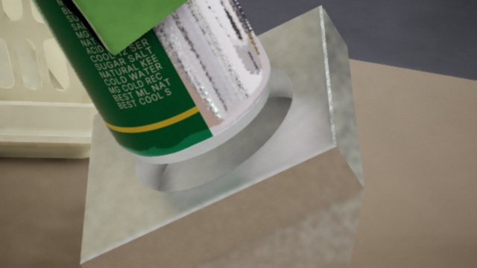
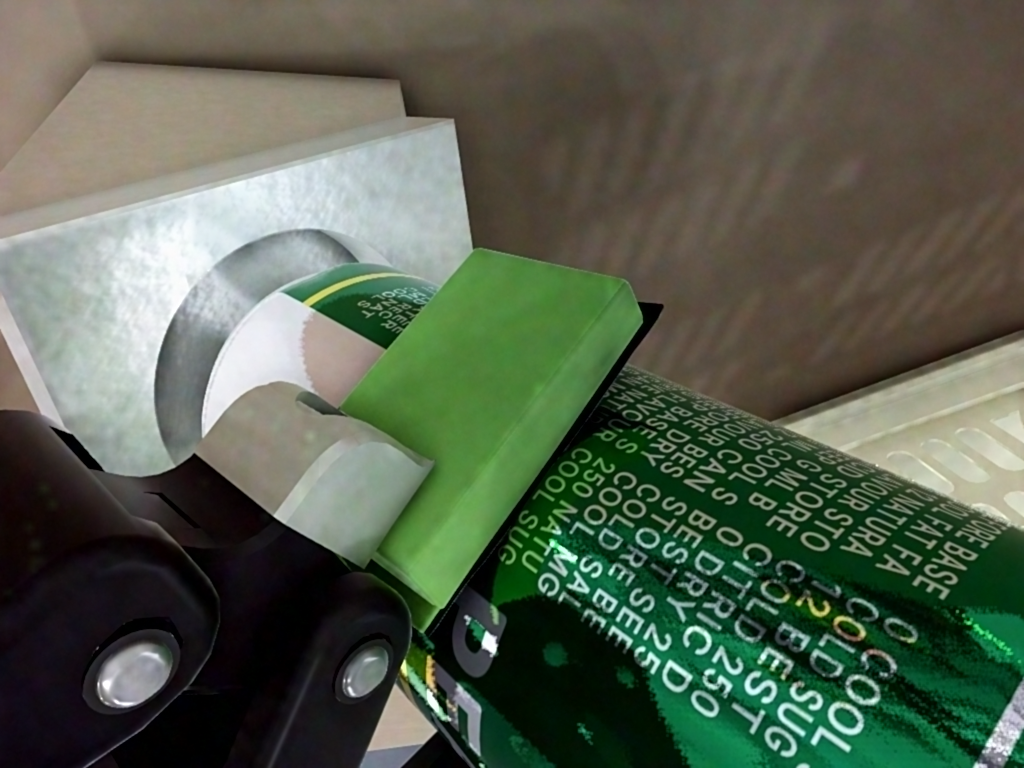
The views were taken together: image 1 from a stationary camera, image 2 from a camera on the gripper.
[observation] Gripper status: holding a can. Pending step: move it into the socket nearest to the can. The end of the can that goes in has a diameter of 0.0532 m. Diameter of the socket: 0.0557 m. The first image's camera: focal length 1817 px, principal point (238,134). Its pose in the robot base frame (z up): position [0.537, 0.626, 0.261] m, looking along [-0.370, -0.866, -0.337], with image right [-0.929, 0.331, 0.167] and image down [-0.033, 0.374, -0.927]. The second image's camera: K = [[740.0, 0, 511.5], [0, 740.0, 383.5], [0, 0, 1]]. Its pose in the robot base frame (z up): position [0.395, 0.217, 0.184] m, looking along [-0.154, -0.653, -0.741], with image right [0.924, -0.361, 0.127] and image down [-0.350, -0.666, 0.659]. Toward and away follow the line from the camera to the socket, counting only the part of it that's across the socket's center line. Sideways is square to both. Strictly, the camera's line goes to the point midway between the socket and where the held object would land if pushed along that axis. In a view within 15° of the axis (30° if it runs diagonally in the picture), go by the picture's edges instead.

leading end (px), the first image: (201,115)
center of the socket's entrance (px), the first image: (213,127)
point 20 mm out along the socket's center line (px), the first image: (180,79)
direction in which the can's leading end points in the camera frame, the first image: [0.43, 0.77, 0.47]
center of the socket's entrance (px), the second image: (306,376)
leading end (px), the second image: (329,392)
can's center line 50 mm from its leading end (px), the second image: (502,509)
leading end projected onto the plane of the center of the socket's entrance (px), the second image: (319,386)
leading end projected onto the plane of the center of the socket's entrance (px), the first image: (207,124)
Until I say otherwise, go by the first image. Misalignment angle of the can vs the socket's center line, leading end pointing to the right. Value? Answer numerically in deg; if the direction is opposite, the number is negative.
-4.3
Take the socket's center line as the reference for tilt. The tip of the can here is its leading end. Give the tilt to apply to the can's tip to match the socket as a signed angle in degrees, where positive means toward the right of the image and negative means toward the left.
+4.3°
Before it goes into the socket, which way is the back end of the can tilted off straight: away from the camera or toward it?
The back end is tilted 1.7° away from the camera.
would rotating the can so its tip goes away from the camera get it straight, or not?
yes
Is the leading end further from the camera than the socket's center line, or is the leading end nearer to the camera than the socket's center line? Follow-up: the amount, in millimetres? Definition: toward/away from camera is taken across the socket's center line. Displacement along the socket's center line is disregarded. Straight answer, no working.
further, 3.6 mm
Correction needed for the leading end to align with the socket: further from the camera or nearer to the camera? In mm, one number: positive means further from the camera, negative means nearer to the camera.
-3.6
